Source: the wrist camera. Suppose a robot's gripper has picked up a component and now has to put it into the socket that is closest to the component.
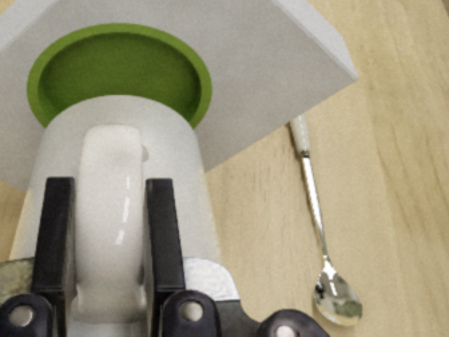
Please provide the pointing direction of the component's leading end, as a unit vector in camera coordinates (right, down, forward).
[-0.05, -0.63, 0.77]
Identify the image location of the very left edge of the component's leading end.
[40, 151]
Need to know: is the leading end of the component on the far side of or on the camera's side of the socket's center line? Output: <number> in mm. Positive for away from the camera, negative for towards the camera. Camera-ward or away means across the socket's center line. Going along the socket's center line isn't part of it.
16
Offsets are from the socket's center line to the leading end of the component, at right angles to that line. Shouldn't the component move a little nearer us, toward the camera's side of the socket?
Yes
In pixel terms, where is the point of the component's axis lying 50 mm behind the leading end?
[117, 249]
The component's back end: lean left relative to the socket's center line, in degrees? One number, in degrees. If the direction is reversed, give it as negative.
1
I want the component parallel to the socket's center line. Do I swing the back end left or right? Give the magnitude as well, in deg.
right, 1°
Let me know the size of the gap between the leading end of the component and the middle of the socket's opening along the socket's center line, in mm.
18 mm
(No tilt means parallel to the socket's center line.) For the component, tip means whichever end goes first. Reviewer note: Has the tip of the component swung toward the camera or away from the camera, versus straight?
The tip has swung 4° away from the camera.
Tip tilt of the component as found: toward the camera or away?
As found, the tip is tilted 4° away from the camera.
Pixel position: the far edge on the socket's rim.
[119, 149]
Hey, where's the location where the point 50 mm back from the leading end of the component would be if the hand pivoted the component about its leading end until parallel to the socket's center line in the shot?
[118, 254]
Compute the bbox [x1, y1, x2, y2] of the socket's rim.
[38, 32, 201, 149]
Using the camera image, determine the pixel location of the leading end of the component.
[120, 152]
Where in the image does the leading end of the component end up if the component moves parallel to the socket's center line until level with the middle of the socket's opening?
[120, 121]
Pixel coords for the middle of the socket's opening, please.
[120, 95]
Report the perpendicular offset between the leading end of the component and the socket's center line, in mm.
16 mm
